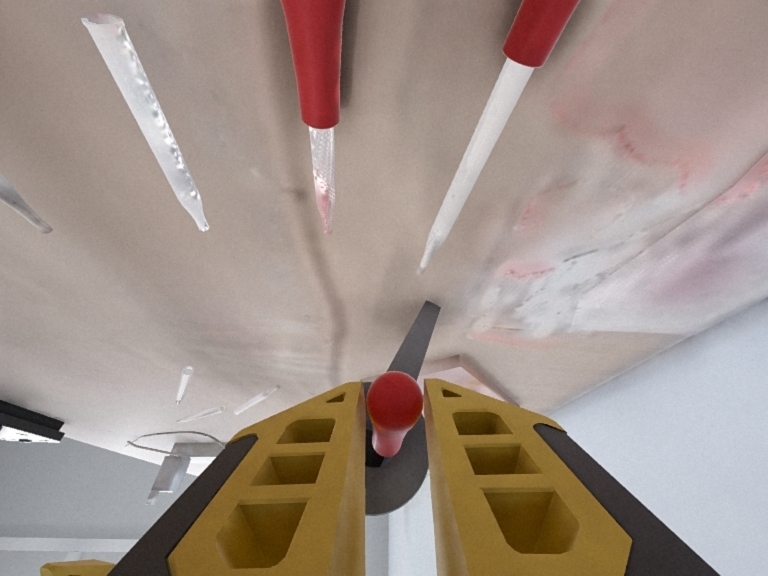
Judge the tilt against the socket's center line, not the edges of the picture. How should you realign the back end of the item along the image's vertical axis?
Tilt it down
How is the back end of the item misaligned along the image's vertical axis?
Tilted up
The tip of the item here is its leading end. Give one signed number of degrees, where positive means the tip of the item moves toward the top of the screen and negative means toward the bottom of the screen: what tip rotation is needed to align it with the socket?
7
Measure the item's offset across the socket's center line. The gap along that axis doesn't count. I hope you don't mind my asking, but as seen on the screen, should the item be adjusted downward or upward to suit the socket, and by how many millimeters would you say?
Upward, 1 mm
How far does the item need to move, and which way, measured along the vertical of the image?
1 mm toward the top
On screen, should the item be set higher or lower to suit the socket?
higher
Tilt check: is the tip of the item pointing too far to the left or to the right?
right
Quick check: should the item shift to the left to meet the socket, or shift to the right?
It should shift to the left.
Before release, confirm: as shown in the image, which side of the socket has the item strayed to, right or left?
Right
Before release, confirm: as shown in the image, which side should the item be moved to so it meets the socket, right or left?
Left
